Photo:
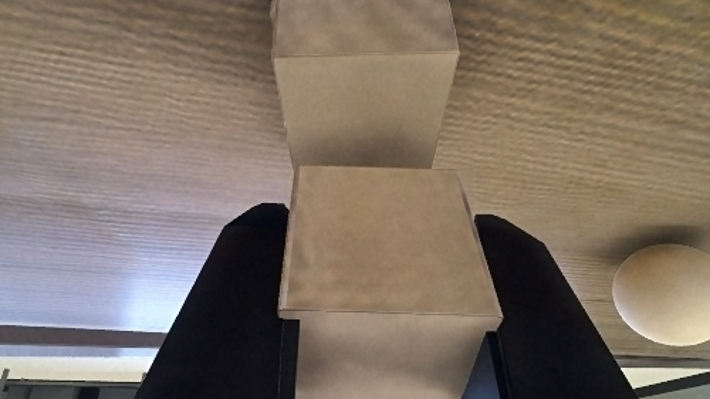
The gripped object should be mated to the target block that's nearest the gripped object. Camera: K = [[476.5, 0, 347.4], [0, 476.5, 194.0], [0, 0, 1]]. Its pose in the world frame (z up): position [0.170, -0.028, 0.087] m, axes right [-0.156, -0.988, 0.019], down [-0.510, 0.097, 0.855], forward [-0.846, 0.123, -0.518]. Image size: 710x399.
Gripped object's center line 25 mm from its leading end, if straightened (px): [379, 351]
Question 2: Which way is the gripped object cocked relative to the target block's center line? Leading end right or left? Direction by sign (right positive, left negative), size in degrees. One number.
0.4
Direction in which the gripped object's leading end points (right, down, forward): [0.00, -0.69, 0.73]
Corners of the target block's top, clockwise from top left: [269, 55], [462, 51], [417, 229], [304, 232]
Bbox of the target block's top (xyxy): [269, 51, 462, 232]
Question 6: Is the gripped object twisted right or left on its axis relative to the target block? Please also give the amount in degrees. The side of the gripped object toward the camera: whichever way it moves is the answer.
Right, 2.8°
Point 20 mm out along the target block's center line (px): [366, 253]
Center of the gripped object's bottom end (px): [372, 222]
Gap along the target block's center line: 12.2 mm
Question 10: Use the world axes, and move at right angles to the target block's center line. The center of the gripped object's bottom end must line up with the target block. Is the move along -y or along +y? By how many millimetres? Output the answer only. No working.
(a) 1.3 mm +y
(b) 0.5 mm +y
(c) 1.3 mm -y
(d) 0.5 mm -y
a
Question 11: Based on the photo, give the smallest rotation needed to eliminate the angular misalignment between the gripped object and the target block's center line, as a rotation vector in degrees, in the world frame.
[-1, -15, 0]
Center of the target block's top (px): [362, 165]
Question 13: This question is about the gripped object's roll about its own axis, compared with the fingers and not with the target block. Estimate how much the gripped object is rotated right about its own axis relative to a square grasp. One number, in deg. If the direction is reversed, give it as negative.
-1.2
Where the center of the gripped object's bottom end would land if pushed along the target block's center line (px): [370, 171]
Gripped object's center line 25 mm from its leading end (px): [377, 335]
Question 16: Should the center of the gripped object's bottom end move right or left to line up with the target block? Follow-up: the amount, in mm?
Left, 1.5 mm
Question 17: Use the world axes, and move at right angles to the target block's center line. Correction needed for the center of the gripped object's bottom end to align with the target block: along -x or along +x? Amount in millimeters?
+x, 2.5 mm
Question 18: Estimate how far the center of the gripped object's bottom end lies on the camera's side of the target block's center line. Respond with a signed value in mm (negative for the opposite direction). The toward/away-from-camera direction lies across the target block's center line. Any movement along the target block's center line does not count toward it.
-2.4
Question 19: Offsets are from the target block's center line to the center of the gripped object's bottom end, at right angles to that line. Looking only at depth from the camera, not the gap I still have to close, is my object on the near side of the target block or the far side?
It's on the far side.
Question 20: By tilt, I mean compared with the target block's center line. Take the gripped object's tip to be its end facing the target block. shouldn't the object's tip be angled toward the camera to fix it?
yes
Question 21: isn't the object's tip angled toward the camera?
no
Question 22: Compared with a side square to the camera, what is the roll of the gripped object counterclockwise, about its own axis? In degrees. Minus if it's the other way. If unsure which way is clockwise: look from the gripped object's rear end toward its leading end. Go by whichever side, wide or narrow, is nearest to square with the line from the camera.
-6.0
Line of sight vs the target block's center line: 55.3°
